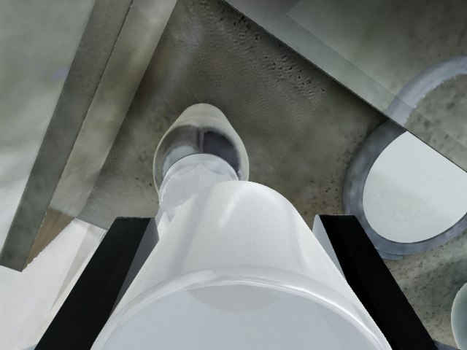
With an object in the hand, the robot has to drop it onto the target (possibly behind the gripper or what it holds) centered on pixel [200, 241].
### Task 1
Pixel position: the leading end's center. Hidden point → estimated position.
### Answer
(237, 250)
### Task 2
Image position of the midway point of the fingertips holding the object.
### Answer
(236, 244)
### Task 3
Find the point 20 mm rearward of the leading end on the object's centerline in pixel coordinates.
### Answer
(237, 300)
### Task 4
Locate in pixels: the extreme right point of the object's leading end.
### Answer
(309, 246)
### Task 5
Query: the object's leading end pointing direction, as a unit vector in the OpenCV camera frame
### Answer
[0.01, -0.15, 0.99]
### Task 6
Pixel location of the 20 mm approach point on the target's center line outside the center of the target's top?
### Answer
(199, 293)
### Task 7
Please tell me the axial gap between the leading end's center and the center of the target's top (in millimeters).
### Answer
9.8
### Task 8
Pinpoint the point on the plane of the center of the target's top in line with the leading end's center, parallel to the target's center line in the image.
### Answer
(233, 230)
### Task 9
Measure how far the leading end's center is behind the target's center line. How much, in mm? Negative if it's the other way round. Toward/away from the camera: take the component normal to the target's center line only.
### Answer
-2.4
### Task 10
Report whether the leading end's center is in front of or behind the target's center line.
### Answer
in front
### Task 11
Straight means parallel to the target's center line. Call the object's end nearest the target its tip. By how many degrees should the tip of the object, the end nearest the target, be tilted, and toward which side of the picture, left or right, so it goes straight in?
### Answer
6° to the left
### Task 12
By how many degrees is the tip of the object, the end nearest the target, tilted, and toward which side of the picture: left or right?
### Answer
6° to the right
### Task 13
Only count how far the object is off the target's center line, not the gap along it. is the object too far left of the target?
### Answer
no
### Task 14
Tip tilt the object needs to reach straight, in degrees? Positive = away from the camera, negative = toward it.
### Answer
-10°
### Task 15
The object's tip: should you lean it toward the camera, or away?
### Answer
toward
